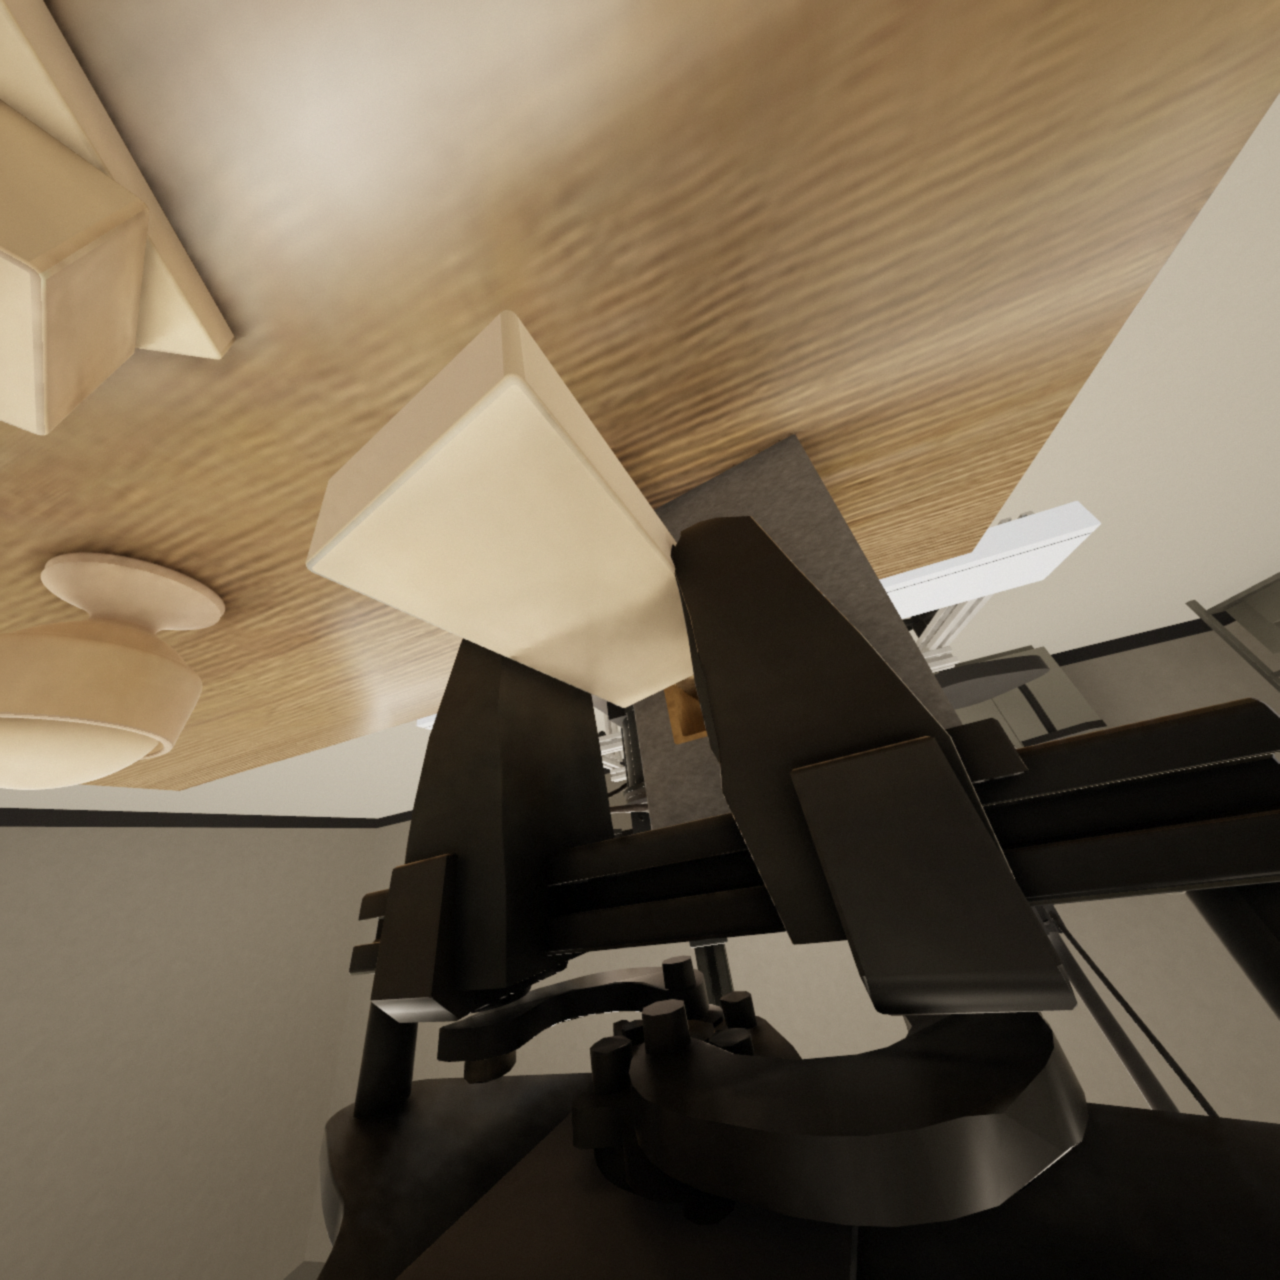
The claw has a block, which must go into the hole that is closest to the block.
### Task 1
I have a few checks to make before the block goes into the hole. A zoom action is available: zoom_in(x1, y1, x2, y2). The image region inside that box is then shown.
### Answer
zoom_in(260, 300, 880, 920)
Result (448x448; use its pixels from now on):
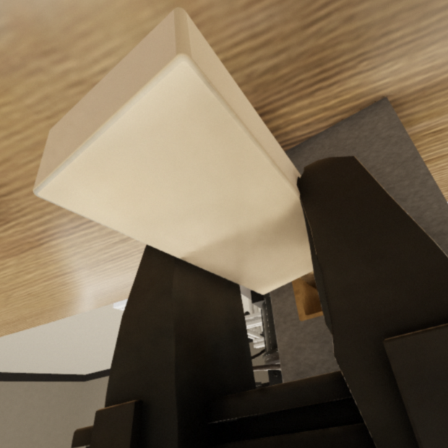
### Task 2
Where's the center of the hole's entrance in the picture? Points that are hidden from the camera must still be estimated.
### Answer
(337,283)
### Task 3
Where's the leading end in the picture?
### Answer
(296,256)
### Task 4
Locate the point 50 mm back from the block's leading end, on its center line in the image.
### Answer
(167,151)
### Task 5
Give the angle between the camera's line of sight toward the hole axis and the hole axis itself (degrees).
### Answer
22°
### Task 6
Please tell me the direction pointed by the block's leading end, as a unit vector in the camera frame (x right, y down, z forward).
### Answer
[0.48, 0.37, 0.80]
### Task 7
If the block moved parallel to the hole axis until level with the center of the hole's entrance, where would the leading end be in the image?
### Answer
(328,281)
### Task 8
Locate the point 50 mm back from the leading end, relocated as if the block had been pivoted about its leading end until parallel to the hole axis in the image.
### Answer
(165,152)
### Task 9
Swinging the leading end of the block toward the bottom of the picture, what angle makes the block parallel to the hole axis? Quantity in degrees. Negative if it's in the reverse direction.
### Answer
0
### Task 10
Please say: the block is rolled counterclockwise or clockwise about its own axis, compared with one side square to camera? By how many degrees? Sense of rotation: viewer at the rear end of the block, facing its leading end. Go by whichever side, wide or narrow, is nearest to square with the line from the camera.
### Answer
Clockwise, 27°
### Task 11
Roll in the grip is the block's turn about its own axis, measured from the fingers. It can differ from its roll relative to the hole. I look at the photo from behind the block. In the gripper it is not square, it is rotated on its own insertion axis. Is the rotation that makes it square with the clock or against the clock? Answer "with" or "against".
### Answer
with
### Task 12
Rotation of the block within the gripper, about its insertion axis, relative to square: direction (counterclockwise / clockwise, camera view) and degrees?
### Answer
counterclockwise, 7°
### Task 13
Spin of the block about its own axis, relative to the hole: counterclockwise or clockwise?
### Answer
Counterclockwise
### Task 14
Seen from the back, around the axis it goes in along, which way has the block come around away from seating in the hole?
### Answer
Counterclockwise
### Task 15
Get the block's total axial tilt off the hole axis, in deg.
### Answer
0°
